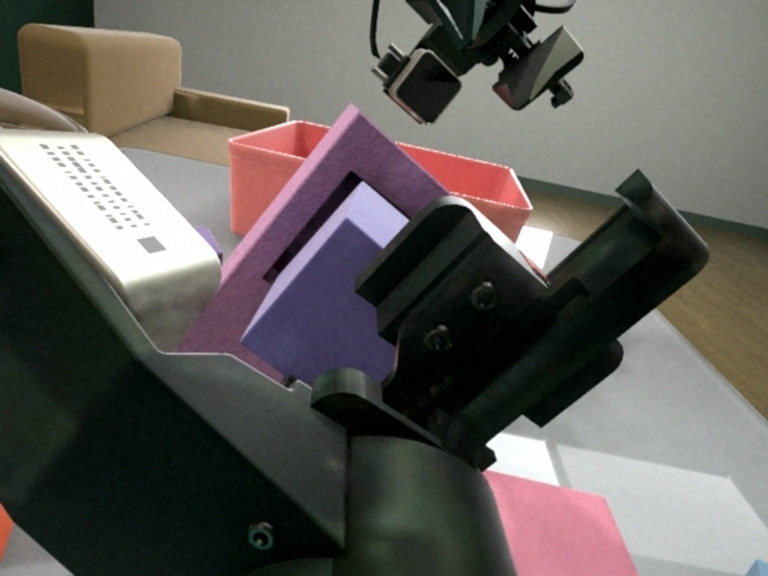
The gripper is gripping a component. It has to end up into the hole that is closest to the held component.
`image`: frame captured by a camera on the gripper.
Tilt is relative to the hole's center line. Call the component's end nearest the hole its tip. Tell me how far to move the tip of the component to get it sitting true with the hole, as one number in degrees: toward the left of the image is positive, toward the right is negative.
12°
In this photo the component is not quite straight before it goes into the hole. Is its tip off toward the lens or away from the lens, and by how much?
Away from the lens, 9°
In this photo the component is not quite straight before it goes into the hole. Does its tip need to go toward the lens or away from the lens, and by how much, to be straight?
Toward the lens, 9°
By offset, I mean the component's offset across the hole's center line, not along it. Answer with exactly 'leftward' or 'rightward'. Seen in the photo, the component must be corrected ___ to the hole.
leftward
